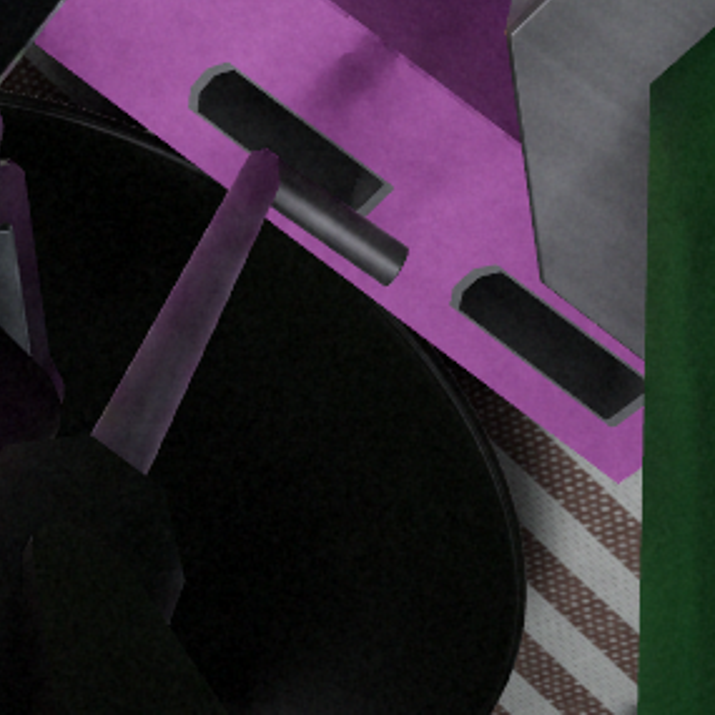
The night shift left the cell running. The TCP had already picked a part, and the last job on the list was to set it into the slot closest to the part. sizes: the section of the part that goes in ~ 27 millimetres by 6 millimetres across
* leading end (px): (323, 206)
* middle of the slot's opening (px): (285, 143)
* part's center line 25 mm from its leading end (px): (298, 278)
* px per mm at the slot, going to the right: 6.1
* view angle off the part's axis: 22 degrees
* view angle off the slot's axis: 41 degrees
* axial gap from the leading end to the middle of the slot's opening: 16.9 mm
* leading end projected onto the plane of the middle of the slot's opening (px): (348, 137)
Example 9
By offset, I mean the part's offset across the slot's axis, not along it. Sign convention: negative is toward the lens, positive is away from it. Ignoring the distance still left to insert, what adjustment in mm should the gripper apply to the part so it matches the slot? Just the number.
6.5
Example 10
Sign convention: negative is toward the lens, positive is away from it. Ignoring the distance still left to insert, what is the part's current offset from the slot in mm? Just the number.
-6.5
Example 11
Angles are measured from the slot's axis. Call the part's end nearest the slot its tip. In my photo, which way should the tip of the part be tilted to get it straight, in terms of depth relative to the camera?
Toward the camera
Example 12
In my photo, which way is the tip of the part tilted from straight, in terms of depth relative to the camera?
Away from the camera
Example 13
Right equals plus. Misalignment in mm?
9.1 mm
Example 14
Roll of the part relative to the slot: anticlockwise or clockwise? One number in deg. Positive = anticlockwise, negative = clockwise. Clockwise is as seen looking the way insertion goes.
6
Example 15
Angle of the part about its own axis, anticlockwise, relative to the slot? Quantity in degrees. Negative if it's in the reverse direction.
6
